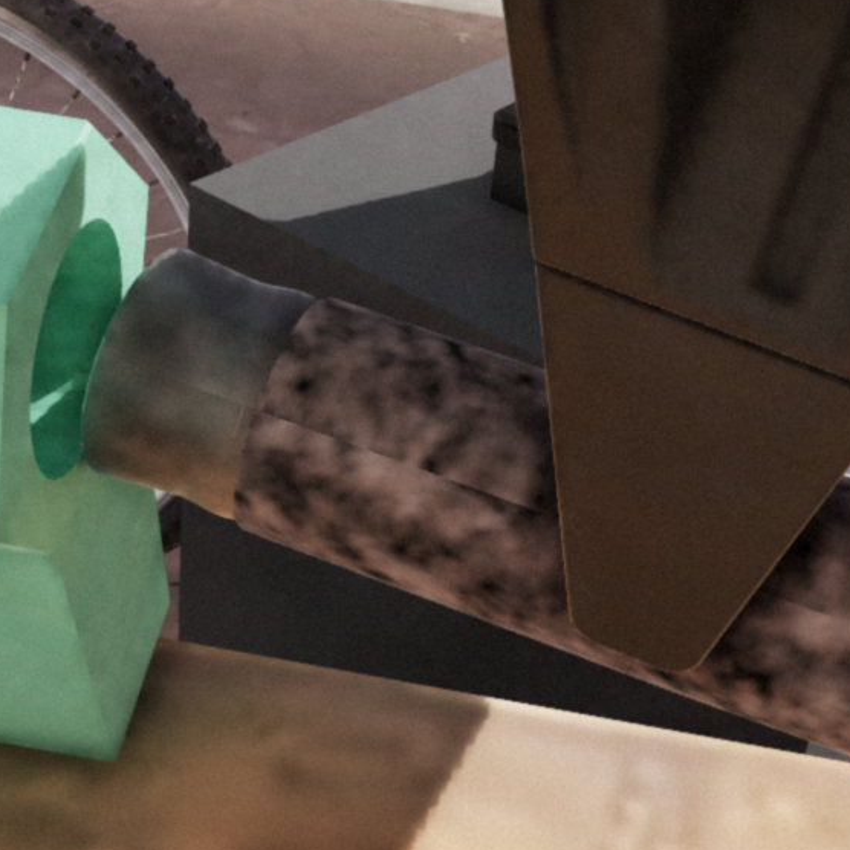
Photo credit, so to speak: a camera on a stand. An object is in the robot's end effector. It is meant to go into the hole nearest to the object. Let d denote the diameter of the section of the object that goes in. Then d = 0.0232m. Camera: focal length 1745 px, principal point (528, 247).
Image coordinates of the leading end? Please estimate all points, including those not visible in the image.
(130, 356)
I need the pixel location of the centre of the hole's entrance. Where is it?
(79, 348)
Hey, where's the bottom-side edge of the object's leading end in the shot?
(87, 470)
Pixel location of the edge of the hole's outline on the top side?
(104, 218)
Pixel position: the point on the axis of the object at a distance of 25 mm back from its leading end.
(375, 445)
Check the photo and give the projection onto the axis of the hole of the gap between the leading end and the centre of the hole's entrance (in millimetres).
2
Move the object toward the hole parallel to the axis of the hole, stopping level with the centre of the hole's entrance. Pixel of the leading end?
(106, 352)
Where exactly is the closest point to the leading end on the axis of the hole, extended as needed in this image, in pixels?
(103, 352)
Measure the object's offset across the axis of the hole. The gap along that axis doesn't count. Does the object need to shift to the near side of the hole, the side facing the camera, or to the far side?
near
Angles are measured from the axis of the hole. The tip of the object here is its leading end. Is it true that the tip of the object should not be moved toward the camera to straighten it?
No
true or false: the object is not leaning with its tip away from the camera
false
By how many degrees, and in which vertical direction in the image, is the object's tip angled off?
10° up
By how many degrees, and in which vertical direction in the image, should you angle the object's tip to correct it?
10° down
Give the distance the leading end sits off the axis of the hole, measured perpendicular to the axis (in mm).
9
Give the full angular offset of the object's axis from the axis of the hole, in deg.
11
